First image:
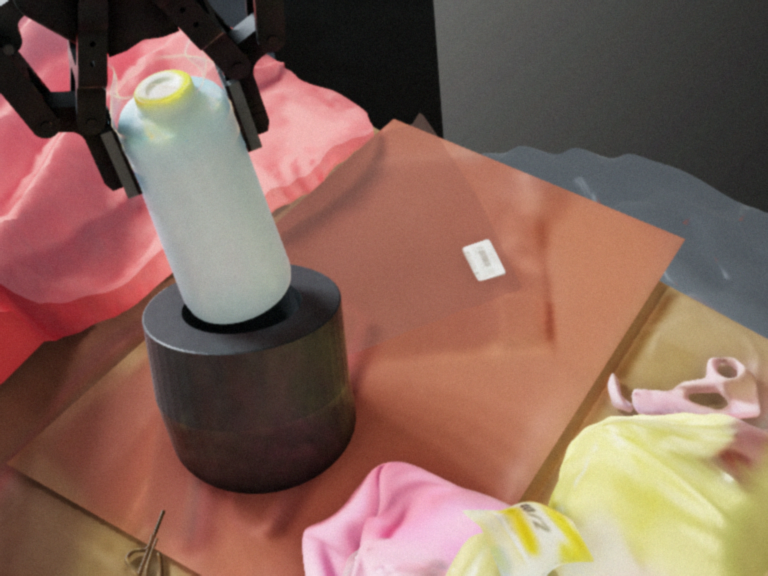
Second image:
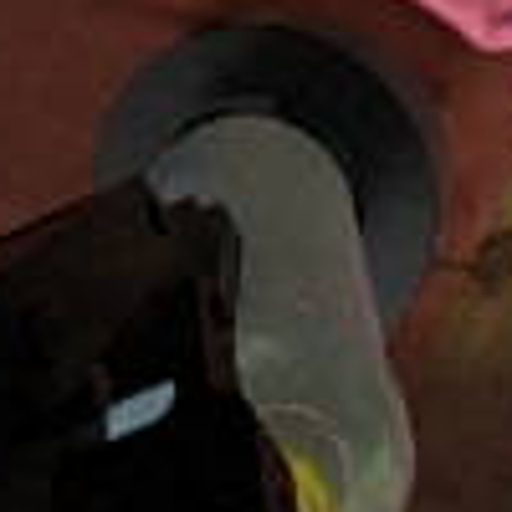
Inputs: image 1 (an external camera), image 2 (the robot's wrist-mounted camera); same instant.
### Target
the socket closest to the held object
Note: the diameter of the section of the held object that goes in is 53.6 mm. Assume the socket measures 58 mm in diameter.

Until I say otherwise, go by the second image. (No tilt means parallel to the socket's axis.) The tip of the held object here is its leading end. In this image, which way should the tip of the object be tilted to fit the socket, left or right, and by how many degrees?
Right, 15.9 degrees
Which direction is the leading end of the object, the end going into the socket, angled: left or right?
left
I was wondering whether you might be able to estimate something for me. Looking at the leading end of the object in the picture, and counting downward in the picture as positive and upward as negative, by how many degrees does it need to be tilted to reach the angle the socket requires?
+5.8°
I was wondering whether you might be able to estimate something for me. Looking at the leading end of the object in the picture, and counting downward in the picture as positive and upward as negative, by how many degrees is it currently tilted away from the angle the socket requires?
-5.8°
